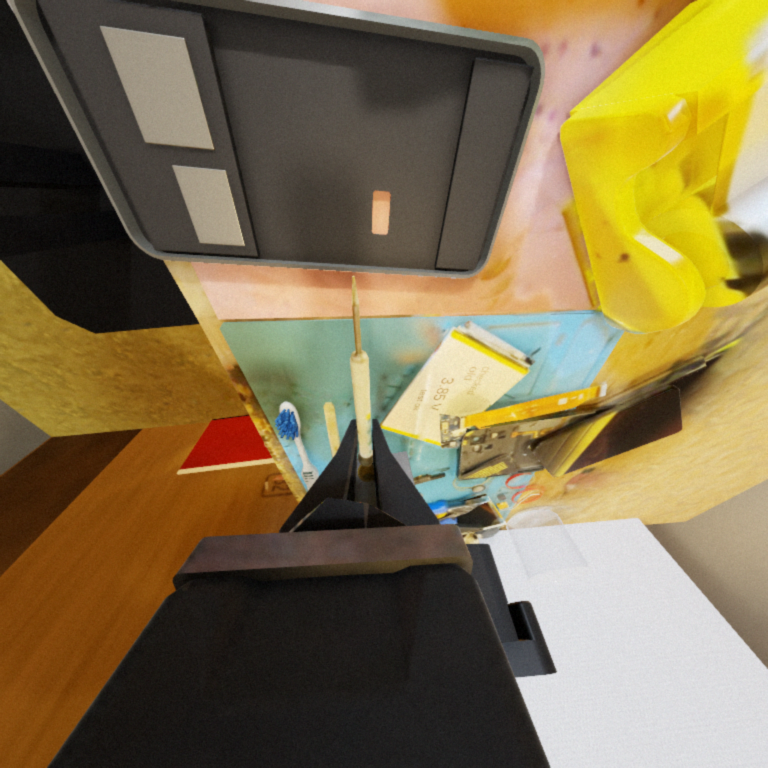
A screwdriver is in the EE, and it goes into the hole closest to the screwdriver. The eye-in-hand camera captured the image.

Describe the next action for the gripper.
Swing the screwdriver's rear end 6° toward the viewer, pivoting on its leading end. Move the screwdriver 6 mm toward the viewer. Then push it straight in.
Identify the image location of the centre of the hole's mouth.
(367, 471)
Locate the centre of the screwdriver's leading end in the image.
(366, 461)
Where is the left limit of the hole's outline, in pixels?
(359, 472)
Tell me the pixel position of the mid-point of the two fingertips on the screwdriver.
(364, 424)
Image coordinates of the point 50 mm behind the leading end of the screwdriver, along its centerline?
(363, 421)
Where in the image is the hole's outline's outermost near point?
(368, 480)
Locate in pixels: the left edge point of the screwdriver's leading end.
(359, 462)
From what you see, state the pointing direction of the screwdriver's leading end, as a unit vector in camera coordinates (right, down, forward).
[-0.02, 0.70, 0.71]
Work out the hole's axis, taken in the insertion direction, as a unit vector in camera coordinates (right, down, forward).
[-0.02, 0.62, 0.78]
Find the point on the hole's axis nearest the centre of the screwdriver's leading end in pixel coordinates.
(367, 469)
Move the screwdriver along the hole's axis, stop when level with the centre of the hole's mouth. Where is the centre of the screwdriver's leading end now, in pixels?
(366, 463)
